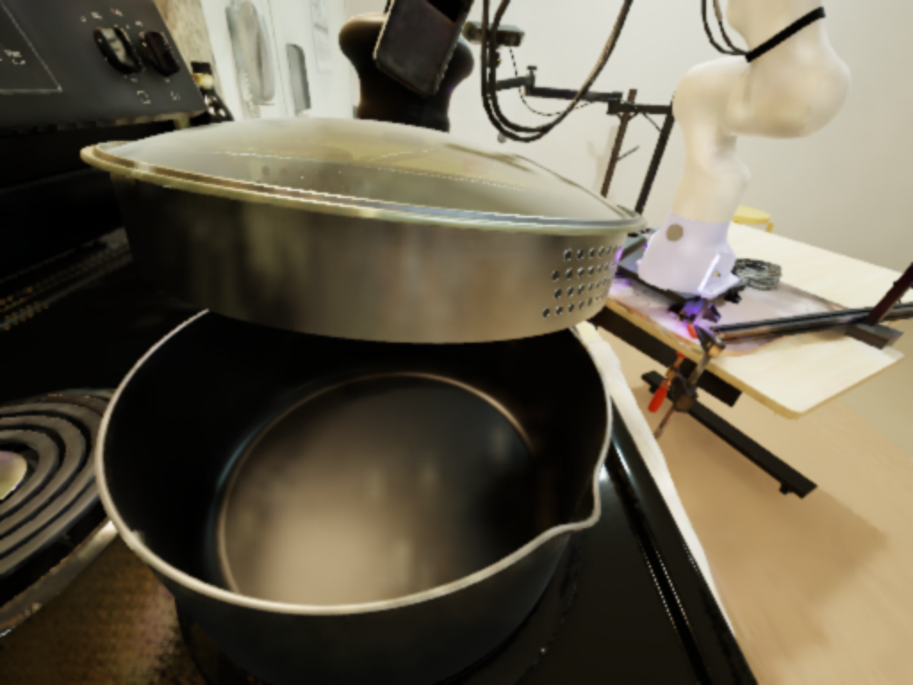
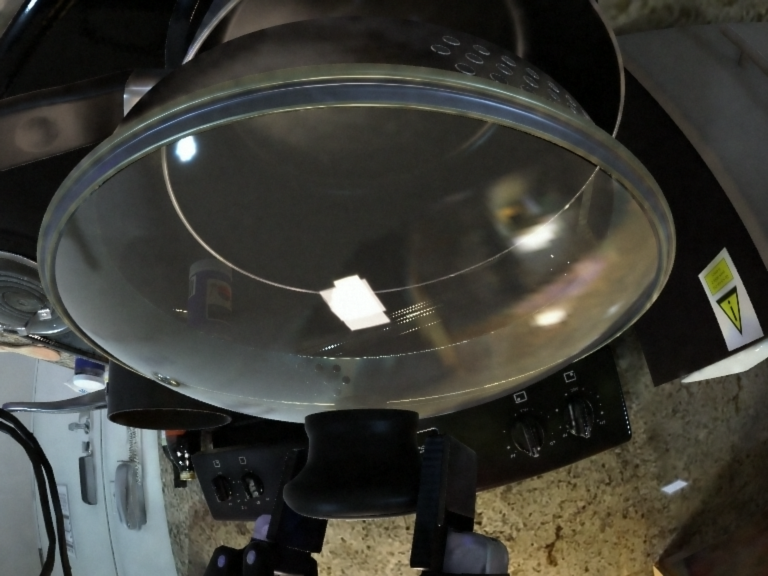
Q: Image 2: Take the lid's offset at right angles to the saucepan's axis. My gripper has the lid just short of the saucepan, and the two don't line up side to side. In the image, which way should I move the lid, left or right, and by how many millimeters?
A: Right, 35 mm
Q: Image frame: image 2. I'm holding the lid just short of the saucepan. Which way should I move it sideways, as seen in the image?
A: Right.
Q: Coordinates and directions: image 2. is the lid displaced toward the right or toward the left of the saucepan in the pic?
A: toward the left
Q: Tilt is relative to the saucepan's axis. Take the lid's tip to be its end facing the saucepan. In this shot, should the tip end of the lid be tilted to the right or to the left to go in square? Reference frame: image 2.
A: It should be tilted to the left.
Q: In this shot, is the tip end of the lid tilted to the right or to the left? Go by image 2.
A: It's tilted to the right.
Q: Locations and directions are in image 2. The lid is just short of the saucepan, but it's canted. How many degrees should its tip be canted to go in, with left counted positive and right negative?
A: +8.5°
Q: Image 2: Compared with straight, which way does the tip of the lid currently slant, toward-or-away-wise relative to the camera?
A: Away from the camera
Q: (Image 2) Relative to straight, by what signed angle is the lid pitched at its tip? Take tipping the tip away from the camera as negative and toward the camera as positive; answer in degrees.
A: -2.1°
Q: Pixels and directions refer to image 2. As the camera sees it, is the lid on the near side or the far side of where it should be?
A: the far side
